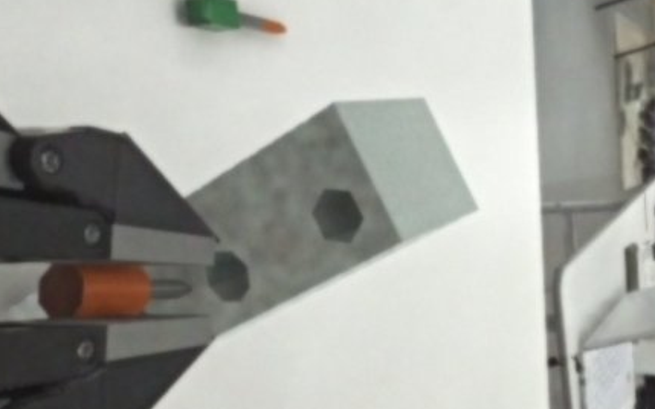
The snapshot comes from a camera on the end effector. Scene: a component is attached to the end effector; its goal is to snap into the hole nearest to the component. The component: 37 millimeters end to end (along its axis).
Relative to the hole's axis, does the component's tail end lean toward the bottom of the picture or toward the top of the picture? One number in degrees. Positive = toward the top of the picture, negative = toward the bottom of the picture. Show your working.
Leading end at [190, 288]
30 mm back along its center line: [89, 290]
If it were straight, that would be at [83, 326]
The difference has a component of 31.7 px toward the top of the picture
At about 4.66 px/mm, that's 31.7 / 4.66 = 6.8 mm
Its tail end leans asin(6.8 / 30) = 13° that way, so its leading end points toward the bottom of the picture
Answer: +13
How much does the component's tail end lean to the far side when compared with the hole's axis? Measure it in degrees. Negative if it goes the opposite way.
-8
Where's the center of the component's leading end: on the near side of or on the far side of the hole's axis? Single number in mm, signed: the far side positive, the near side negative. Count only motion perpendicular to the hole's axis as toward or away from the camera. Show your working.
Leading end at [190, 288], hole at [227, 276]
Gap along the axis ≈ 3.8 mm
Pushed straight in, it lands at [201, 284]
Its miss has a component of 27.7 px to the far side
Scale that way ≈ 2.96 px/mm
Offset = 27.7 / 2.96 = 9.4 mm
Answer: +9.4
